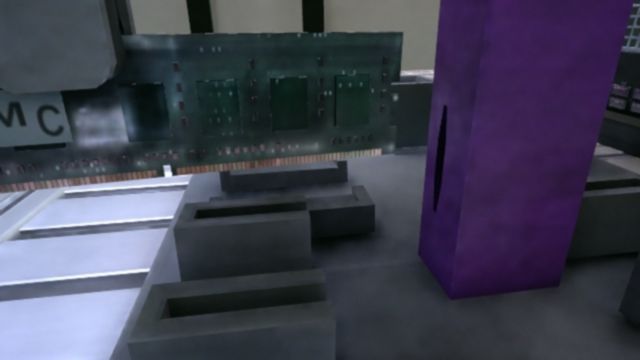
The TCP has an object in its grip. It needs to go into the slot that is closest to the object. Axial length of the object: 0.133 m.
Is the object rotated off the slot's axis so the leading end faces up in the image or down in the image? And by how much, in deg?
up, 1.2°

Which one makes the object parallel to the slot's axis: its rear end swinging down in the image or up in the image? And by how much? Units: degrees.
up, 1.2°

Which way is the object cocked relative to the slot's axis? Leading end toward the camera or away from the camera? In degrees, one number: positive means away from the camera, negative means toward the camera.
7.8

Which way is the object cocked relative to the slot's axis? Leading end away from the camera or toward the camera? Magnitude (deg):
away, 7.8°

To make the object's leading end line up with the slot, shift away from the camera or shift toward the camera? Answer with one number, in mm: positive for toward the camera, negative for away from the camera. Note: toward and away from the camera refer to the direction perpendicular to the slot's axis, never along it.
-8

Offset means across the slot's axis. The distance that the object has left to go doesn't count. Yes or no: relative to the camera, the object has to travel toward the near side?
No

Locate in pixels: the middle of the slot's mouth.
x=439, y=161

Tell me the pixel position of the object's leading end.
x=397, y=95

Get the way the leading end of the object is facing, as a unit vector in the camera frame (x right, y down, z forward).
[0.96, -0.11, 0.26]

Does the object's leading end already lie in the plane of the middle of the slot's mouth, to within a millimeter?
no

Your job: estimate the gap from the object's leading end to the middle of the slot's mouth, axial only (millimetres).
14 mm

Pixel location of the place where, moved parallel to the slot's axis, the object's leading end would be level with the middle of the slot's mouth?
x=451, y=93
